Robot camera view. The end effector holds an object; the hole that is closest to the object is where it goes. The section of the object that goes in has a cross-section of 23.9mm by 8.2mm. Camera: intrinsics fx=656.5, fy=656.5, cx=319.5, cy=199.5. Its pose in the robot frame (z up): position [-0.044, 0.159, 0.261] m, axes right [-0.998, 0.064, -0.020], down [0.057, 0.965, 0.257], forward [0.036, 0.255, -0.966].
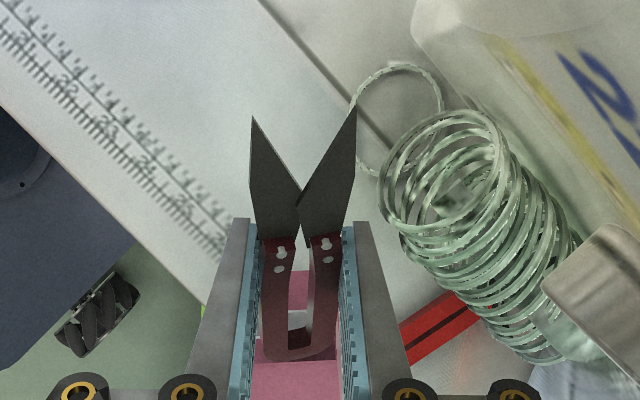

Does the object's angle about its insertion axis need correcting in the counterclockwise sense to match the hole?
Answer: No.

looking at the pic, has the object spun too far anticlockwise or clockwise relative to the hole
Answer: anticlockwise

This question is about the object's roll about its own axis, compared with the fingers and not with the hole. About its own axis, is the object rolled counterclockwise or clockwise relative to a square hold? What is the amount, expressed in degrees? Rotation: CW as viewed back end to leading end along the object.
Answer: counterclockwise, 14 deg

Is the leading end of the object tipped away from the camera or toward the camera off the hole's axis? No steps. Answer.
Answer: away

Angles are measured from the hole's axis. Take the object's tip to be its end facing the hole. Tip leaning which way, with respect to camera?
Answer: Away from the camera.

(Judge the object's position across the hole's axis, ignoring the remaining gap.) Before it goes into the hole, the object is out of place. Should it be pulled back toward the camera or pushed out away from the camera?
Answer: Pushed out

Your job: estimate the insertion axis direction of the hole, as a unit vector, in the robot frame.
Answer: [0.00, 0.85, -0.53]

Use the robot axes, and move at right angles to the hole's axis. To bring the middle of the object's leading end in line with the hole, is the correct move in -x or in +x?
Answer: +x

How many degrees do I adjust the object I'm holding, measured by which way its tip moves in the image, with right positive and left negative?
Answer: 5°

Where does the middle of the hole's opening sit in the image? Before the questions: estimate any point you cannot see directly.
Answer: [279, 324]

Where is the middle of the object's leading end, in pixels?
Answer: [296, 349]

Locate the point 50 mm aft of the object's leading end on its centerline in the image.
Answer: [299, 271]

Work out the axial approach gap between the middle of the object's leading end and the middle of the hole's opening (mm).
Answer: 4 mm

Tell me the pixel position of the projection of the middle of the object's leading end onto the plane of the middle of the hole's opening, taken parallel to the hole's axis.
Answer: [297, 355]

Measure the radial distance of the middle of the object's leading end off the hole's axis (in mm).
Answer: 15 mm
